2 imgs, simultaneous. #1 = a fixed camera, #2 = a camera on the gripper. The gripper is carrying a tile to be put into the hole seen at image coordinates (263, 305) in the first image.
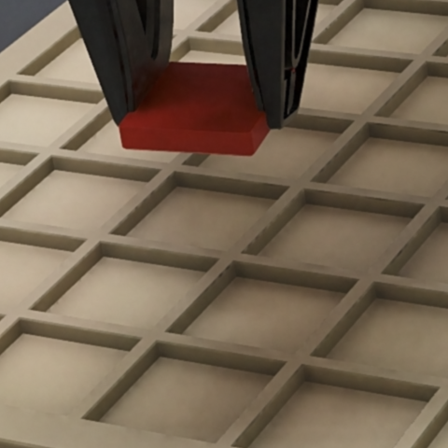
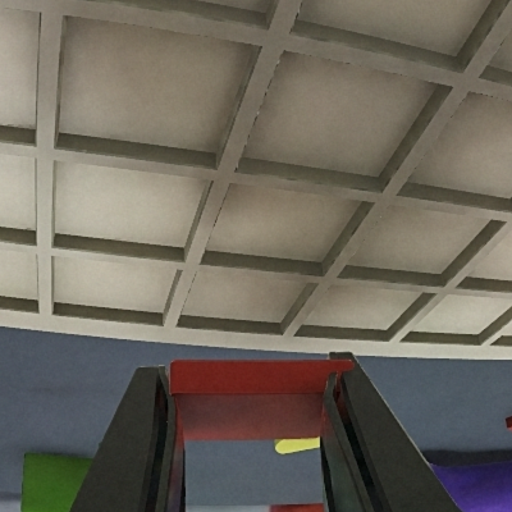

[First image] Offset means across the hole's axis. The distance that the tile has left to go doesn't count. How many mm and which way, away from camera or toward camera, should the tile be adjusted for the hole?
10.6 mm toward the camera.

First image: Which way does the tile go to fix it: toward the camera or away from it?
Toward the camera, 10.6 mm.

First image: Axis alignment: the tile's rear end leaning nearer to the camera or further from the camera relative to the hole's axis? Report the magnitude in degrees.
1 degree nearer

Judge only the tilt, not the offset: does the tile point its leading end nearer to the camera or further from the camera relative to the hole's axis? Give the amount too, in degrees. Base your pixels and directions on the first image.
1 degree further

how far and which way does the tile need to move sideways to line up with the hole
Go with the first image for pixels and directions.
4.3 mm right

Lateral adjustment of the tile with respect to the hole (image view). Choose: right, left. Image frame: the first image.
Right

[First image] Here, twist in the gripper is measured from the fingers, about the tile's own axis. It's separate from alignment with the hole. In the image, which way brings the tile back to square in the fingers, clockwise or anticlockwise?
anticlockwise

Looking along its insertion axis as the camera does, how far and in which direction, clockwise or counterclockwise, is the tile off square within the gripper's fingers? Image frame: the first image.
It's 7° clockwise off square in the fingers.

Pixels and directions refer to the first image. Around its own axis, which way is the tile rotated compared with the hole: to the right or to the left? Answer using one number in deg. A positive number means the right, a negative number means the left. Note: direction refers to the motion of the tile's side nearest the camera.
8

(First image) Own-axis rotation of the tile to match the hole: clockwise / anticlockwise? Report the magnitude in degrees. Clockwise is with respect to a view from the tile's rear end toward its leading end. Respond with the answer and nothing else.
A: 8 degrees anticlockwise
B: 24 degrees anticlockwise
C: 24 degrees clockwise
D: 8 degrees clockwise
D
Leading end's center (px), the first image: (211, 119)
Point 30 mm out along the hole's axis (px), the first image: (241, 160)
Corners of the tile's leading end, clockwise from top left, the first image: (171, 84), (299, 90), (253, 157), (121, 150)
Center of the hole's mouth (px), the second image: (282, 235)
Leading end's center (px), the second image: (252, 389)
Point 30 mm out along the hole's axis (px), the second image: (294, 384)
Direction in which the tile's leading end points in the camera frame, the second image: [-0.06, -0.83, 0.55]
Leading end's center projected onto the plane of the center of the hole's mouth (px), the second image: (244, 208)
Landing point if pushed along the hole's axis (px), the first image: (236, 280)

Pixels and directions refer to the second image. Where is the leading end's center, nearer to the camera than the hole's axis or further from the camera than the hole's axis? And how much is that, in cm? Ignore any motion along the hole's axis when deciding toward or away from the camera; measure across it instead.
0.93 cm nearer

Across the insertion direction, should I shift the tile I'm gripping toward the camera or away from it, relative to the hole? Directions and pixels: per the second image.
I should shift it away from the camera.

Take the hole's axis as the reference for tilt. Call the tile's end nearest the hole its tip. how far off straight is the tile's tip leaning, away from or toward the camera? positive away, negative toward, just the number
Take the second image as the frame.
-2°

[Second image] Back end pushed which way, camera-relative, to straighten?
Toward the camera.

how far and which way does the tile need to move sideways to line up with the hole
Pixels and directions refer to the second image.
6.7 mm right
